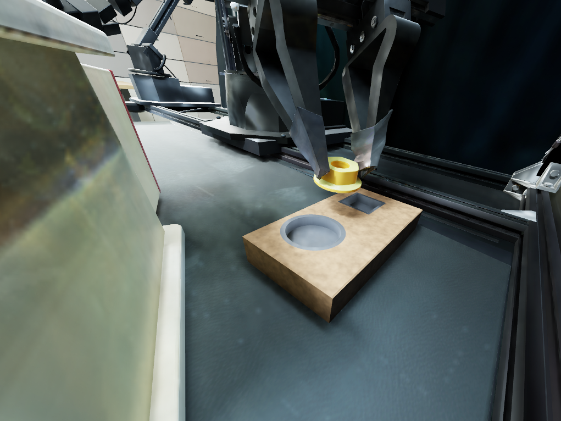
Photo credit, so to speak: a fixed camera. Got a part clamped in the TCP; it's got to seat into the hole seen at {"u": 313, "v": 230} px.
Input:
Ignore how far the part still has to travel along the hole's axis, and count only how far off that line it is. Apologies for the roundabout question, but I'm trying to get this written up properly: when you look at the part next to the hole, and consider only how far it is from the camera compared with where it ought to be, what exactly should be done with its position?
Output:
Move it closer to the camera

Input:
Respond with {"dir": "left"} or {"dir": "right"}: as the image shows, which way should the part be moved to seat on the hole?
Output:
{"dir": "left"}

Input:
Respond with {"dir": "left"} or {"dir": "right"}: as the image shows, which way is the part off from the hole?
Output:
{"dir": "right"}

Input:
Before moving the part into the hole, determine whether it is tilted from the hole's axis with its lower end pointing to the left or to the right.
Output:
Left

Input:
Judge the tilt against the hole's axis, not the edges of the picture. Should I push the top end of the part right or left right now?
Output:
Left

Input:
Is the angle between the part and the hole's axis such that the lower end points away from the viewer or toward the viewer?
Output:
Away

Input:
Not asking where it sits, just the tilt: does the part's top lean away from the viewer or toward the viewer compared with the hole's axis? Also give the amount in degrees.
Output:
4.9° toward

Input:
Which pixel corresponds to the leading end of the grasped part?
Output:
(337, 181)

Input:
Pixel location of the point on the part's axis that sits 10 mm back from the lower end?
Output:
(339, 168)

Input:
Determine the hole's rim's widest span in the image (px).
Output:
56

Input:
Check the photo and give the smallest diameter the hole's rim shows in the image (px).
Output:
30

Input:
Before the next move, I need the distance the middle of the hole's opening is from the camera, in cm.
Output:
14.2 cm

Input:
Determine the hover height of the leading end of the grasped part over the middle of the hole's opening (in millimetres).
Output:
24.9

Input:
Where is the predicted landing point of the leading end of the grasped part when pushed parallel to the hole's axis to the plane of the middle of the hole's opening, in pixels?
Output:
(334, 212)
